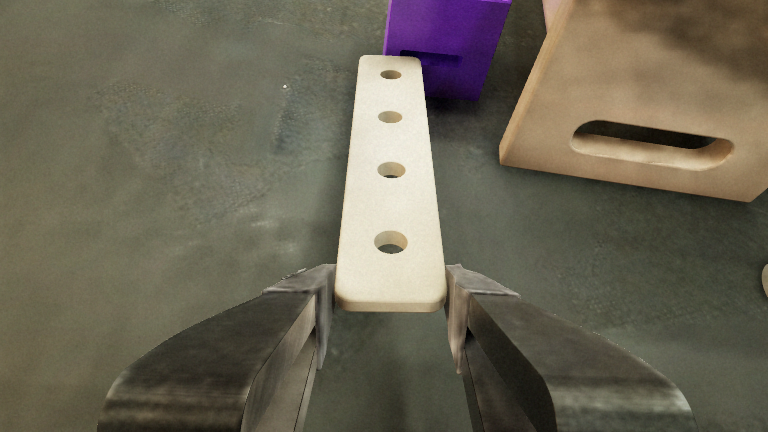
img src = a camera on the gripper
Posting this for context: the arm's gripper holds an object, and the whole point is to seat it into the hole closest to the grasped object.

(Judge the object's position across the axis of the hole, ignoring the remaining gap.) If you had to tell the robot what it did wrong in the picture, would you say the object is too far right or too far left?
I'd say it's too far left.
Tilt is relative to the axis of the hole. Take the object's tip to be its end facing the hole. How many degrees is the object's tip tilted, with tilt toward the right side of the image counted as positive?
-1.7°
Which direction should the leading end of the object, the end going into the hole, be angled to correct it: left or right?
right
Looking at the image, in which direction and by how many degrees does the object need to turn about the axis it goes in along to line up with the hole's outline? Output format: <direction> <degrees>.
clockwise 4.5
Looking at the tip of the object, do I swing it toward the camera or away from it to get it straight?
Toward
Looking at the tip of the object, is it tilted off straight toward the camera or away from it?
Away
